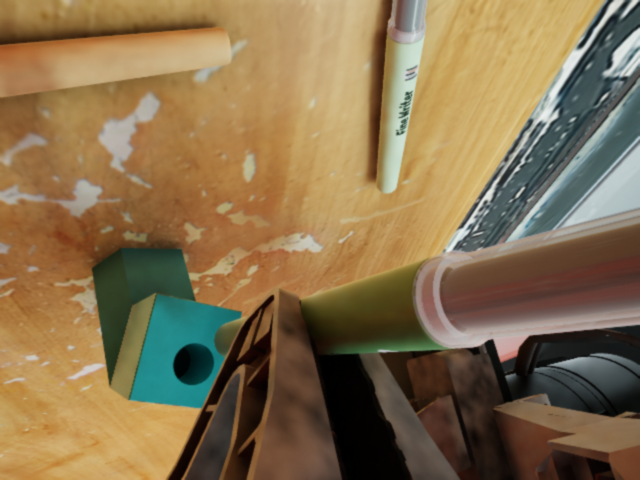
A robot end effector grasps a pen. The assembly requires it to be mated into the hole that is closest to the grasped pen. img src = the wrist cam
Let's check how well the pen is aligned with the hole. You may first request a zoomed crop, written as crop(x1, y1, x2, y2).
crop(140, 270, 300, 430)
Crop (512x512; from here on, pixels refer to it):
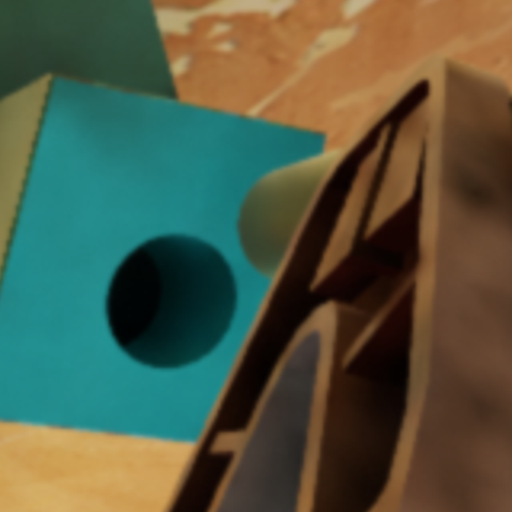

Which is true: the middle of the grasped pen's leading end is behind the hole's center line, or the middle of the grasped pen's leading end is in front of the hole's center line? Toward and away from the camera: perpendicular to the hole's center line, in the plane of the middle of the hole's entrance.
Behind

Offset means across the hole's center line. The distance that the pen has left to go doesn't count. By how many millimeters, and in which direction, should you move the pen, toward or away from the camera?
5.1 mm toward the camera

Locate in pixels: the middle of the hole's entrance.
(172, 300)

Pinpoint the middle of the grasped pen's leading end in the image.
(288, 225)

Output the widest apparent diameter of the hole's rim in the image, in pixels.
138 px

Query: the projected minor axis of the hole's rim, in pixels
126 px

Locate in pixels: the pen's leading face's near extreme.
(233, 223)

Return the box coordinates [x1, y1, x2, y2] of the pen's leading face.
[233, 168, 340, 283]

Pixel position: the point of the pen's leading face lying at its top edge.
(291, 168)

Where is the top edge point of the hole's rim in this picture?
(178, 234)

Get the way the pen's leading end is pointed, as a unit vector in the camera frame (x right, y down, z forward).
[-0.51, 0.24, 0.83]

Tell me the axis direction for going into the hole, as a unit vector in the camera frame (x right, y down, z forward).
[-0.50, 0.20, 0.84]

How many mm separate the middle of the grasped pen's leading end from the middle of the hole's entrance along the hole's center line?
Can't tell exactly when looking along the axis: probably 3 to 18 mm. A side view would help.

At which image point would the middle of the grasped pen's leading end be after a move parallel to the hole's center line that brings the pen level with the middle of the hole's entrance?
(235, 228)
